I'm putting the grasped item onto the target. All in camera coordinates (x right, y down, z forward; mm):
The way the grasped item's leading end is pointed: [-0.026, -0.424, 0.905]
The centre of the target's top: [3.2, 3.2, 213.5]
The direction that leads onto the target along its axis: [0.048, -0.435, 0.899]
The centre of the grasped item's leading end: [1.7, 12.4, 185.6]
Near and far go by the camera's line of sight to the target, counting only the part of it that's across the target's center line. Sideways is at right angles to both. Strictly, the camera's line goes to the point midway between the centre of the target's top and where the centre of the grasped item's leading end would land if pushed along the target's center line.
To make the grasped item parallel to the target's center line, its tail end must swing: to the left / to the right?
left
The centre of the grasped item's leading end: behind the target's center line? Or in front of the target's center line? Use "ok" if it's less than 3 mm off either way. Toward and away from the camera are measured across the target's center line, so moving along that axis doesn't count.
in front
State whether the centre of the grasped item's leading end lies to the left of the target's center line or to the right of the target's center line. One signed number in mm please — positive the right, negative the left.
-0.3
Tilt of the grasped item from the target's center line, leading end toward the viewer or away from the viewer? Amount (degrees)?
1° away
